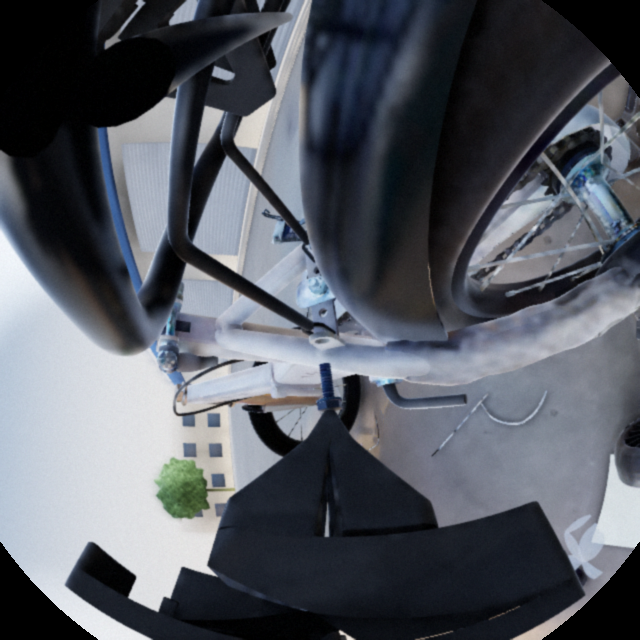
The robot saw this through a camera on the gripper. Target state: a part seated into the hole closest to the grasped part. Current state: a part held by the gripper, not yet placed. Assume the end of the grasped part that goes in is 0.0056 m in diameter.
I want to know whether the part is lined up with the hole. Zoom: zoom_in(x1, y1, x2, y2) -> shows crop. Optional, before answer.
zoom_in(270, 320, 370, 420)
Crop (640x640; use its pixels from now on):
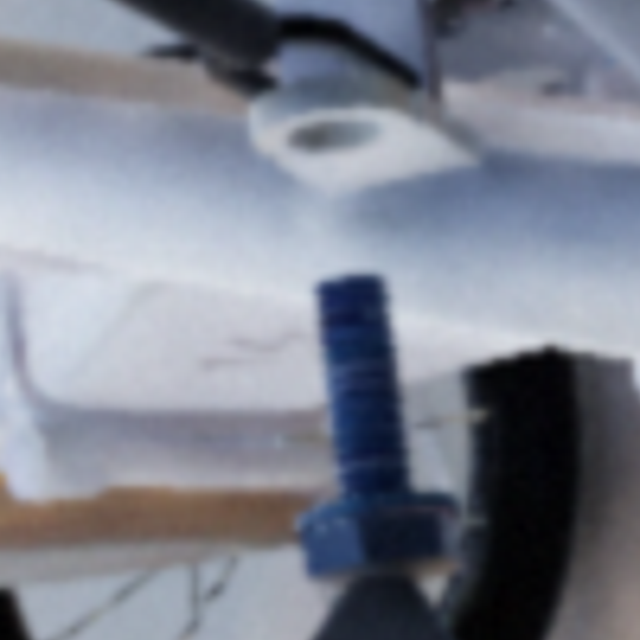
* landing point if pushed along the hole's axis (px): (335, 149)
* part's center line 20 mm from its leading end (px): (383, 550)
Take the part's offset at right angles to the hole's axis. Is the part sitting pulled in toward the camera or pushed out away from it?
Pushed out away from the camera, 3.2 mm.
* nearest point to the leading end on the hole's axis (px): (349, 277)
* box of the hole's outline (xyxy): [287, 118, 382, 151]
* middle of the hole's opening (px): (334, 135)
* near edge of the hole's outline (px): (333, 119)
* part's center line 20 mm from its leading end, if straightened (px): (378, 554)
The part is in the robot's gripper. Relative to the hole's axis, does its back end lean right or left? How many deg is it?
right, 1°
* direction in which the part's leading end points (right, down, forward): [-0.11, -0.87, 0.48]
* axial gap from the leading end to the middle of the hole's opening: 11.0 mm
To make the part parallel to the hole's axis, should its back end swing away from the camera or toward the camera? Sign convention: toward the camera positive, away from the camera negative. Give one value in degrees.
-5
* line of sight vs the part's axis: 71°
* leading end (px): (350, 288)
